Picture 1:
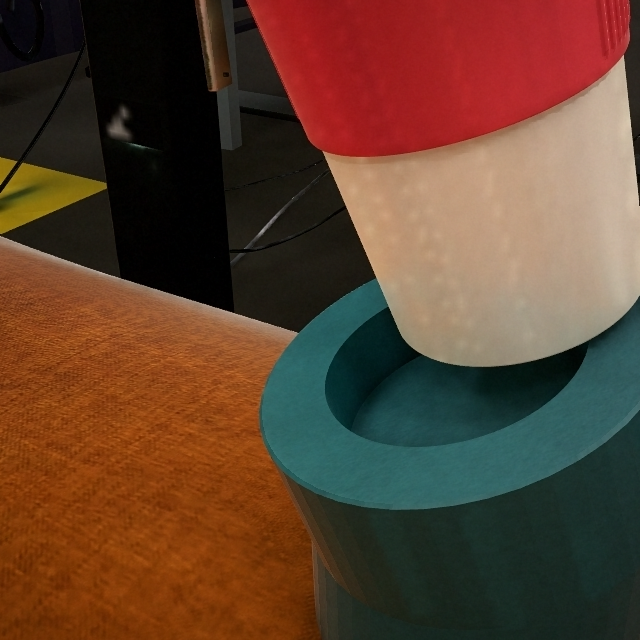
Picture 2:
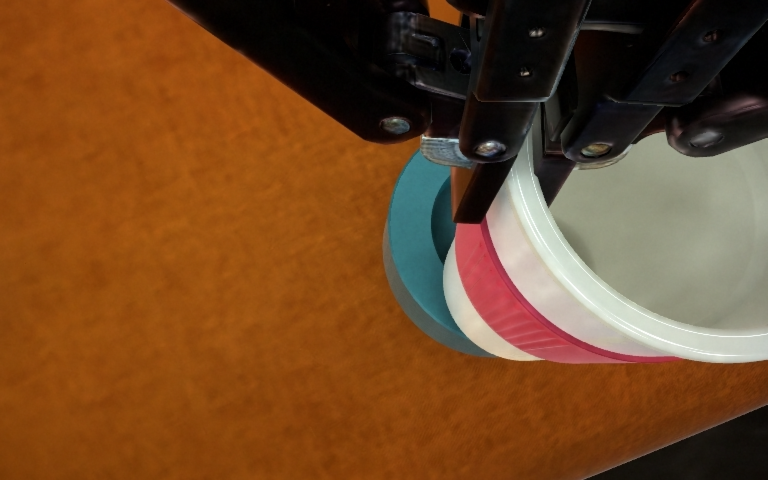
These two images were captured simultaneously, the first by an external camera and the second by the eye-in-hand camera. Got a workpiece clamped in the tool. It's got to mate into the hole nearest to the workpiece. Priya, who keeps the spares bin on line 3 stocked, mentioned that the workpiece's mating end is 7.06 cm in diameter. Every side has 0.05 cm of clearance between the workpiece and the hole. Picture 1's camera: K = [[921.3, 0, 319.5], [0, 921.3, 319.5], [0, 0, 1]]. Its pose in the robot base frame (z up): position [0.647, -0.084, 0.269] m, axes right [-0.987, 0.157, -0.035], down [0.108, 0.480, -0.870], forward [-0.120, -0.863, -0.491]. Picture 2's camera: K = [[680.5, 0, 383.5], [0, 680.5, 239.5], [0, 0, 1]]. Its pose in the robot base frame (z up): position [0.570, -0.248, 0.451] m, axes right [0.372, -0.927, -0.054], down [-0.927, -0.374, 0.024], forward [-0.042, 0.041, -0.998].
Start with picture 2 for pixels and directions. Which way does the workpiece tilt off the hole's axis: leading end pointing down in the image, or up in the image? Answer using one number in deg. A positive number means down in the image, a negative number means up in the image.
-0.6

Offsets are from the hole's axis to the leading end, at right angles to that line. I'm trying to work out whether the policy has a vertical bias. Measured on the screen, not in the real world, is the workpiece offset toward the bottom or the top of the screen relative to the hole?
Bottom

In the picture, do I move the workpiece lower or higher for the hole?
Move it higher in the picture.

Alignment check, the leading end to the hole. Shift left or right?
left
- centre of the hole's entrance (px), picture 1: (451, 353)
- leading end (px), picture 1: (516, 291)
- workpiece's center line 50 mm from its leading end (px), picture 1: (473, 126)
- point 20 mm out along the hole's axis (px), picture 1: (431, 292)
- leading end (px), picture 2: (519, 282)
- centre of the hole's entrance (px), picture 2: (509, 226)
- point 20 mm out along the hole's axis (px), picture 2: (520, 213)
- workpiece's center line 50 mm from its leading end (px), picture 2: (554, 257)
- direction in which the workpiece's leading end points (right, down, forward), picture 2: [-0.06, 0.24, 0.97]
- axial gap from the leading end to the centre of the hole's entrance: 2.8 mm
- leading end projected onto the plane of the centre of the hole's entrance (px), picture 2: (517, 283)
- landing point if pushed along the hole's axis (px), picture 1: (519, 299)

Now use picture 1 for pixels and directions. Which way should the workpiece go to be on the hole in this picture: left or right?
left

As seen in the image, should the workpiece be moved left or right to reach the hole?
Left
